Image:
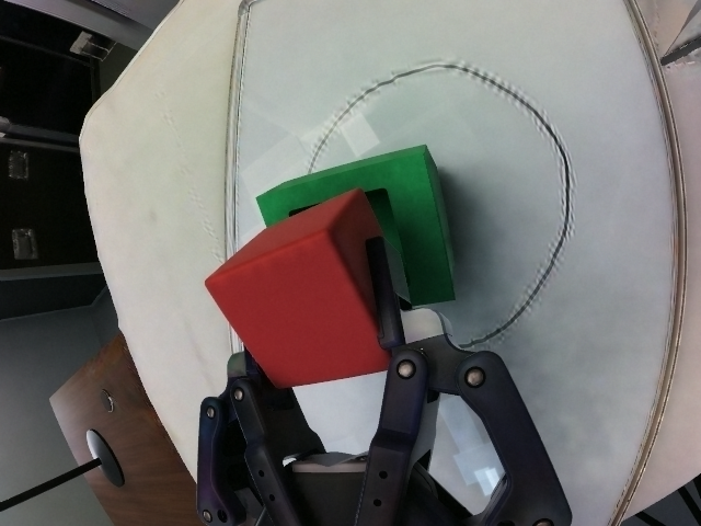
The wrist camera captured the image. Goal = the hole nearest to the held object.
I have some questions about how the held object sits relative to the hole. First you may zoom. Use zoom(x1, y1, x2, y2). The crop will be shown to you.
zoom(220, 140, 460, 380)
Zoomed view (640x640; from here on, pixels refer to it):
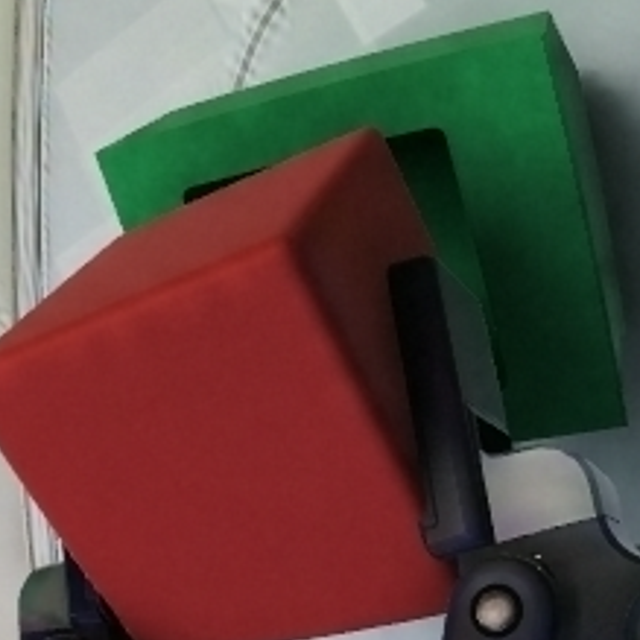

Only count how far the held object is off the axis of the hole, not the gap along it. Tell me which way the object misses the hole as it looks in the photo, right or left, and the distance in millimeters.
Left, 1.1 millimeters

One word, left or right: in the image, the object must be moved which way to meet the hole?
right

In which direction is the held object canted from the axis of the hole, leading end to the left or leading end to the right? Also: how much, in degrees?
1° left

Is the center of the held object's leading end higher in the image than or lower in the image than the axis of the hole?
higher

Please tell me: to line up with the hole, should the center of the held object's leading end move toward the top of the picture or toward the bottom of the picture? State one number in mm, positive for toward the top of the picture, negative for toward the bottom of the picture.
-4.5

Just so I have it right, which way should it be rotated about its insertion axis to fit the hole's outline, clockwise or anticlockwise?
Clockwise

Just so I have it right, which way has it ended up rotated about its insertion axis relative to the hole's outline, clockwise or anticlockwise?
Anticlockwise

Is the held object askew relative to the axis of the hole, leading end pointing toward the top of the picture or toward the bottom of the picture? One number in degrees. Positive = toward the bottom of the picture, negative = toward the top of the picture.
-1

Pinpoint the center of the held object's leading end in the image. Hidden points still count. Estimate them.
(307, 316)

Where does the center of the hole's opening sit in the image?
(345, 289)

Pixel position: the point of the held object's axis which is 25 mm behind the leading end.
(262, 393)

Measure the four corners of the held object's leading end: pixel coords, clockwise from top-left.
(116, 235), (378, 119), (504, 399), (251, 472)

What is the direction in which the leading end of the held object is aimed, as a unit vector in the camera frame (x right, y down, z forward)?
[0.21, -0.44, 0.87]

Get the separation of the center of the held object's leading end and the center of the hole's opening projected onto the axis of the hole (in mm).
22.3

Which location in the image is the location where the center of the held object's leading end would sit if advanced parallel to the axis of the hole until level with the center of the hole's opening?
(339, 266)
